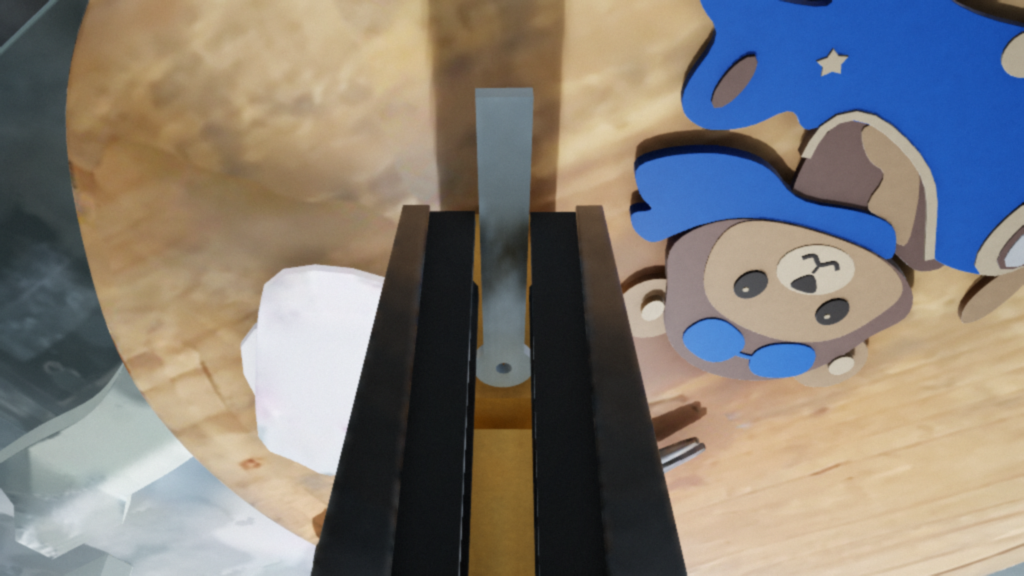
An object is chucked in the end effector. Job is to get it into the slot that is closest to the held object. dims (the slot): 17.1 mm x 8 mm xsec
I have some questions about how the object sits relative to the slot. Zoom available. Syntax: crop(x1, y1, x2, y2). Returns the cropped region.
crop(340, 190, 640, 490)
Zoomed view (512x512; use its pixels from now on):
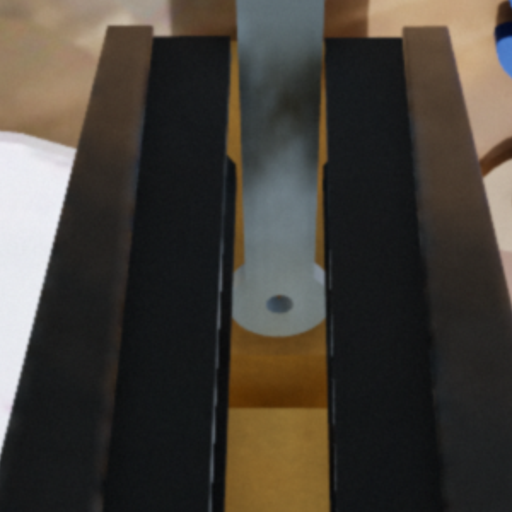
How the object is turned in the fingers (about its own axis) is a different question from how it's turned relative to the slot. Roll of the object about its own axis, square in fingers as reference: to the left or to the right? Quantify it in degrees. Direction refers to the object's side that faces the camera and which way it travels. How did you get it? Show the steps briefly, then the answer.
Across its leading end, its midline runs from (245,329) to (312,327)
Square in the fingers, that would run from (245,328) to (312,328)
So it's rolled about 2° to the right
Answer: right, 2°
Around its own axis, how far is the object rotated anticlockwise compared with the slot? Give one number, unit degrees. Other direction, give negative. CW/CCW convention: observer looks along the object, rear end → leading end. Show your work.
Across its leading end, its midline runs from (245,329) to (312,327)
Matched to the slot, that would run from (245,328) to (312,328)
So it's rolled about 2° anticlockwise
Answer: 2
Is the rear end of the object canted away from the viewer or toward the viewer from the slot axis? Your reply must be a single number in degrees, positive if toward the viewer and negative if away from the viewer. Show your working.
If it were straight, the object would be seen about 41° from end-on
It's seen about 39° from end-on
Its rear end leans 41 - 39 = 2° toward the viewer, so its leading end points away from the viewer
Answer: 2
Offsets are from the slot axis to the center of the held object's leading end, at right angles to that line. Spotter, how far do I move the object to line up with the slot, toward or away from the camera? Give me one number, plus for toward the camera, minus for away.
+2.0 mm
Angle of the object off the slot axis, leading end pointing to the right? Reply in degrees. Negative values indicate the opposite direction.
0
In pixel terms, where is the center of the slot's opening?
(276,381)
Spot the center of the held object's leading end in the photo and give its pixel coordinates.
(279,328)
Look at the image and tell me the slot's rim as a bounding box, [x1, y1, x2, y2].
[203, 355, 349, 408]
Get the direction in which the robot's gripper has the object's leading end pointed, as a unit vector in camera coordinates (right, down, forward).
[-0.01, 0.71, 0.70]
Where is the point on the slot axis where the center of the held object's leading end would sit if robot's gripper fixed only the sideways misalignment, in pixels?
(276,341)
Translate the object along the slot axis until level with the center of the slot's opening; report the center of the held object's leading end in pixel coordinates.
(279,368)
